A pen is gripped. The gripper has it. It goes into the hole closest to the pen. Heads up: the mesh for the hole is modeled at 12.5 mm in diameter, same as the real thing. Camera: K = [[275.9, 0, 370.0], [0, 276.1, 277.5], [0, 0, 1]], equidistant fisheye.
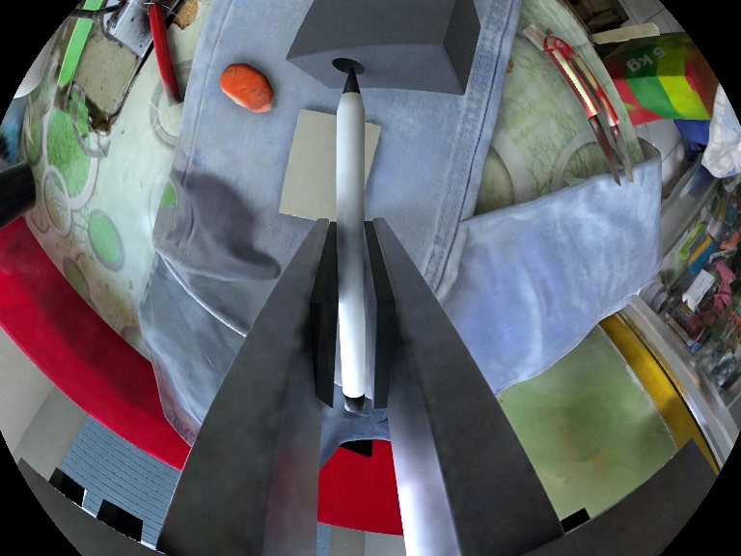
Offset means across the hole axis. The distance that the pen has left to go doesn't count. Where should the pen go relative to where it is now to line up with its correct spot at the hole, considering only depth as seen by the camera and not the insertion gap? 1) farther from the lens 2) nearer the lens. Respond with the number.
1
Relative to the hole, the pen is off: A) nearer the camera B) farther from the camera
A
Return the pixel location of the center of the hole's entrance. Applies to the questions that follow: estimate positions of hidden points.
[348, 66]
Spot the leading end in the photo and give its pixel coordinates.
[352, 66]
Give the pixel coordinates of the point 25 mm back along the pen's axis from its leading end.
[351, 130]
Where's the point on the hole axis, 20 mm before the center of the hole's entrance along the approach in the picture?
[331, 112]
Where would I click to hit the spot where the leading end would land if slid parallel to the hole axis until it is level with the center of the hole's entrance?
[353, 62]
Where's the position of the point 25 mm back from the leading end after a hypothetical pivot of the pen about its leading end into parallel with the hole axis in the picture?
[330, 127]
